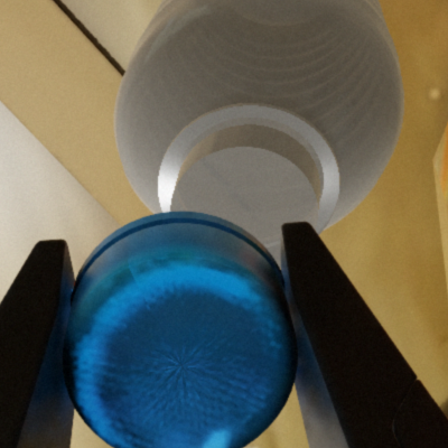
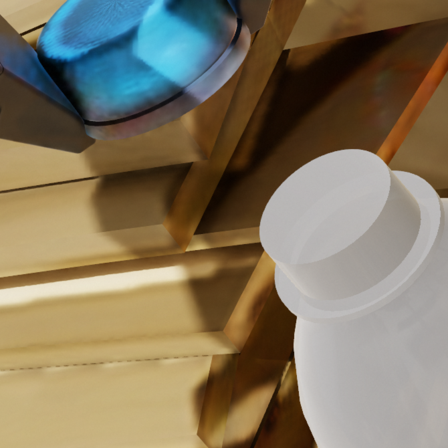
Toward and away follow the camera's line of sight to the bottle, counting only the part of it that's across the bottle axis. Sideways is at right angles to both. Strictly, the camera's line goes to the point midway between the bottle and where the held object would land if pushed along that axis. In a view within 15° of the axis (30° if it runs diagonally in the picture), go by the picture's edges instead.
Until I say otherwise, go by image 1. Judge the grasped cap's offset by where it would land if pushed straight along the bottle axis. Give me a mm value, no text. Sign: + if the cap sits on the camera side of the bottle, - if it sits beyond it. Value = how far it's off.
3
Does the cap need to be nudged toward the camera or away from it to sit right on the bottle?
Away from it
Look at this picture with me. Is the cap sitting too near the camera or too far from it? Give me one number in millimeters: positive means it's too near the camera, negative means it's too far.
+3 mm
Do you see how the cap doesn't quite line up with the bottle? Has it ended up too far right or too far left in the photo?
It's ended up too far left.
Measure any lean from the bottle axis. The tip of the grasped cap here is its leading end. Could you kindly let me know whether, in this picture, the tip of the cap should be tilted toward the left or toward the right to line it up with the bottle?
The tip should be tilted toward the right.
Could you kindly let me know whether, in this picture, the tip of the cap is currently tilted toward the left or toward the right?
The tip is tilted toward the left.
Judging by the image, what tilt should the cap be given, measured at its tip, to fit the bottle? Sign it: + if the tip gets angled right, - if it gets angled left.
4°
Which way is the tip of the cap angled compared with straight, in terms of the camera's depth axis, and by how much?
Away from the camera, 9°
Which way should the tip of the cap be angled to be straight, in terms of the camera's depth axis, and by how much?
Toward the camera, 9°
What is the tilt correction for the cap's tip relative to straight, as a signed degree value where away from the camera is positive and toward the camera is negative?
-9°
